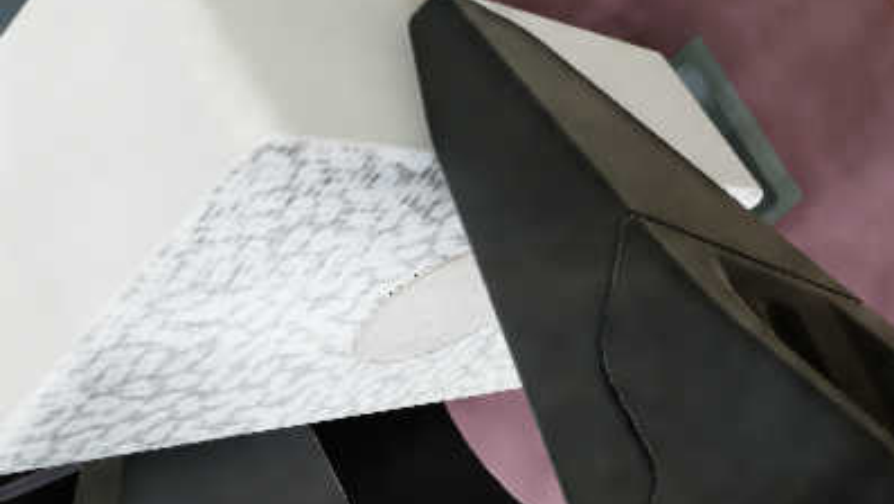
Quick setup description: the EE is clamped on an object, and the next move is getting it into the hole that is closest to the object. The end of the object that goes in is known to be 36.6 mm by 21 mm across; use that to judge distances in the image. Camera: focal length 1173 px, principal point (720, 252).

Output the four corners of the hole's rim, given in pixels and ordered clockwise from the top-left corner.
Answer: (506, 234), (691, 56), (779, 200), (576, 371)

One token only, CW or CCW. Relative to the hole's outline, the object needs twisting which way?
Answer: CW

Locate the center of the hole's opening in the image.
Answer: (632, 218)

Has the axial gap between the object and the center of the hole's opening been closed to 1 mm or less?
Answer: no

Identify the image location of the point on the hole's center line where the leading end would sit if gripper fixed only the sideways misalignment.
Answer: (585, 216)

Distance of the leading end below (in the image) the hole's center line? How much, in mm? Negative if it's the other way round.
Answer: 1

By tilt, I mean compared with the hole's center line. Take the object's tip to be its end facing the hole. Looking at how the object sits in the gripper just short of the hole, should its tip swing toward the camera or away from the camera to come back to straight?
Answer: Its tip should swing 7° toward the camera.

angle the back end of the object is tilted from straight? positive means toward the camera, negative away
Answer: +7°

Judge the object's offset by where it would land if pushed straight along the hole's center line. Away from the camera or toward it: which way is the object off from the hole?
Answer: toward

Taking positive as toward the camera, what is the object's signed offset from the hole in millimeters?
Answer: +4 mm

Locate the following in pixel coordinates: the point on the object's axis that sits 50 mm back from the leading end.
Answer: (273, 206)

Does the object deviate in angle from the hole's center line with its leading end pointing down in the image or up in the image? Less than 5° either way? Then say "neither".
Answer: neither

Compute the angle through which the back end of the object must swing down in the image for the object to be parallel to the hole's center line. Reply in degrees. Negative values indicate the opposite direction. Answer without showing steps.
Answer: 0

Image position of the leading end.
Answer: (608, 222)

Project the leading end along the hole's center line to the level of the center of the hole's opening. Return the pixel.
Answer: (654, 224)

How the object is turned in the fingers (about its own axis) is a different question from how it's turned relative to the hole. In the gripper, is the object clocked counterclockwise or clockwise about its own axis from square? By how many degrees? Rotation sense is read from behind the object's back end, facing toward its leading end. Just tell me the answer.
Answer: counterclockwise, 1°

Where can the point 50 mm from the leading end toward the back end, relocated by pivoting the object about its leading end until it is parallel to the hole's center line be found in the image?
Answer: (221, 208)

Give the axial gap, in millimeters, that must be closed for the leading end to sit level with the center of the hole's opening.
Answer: 9 mm

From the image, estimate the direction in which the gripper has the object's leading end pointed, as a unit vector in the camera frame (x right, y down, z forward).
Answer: [0.45, 0.00, 0.90]

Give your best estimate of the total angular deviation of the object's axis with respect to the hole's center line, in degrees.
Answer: 7°
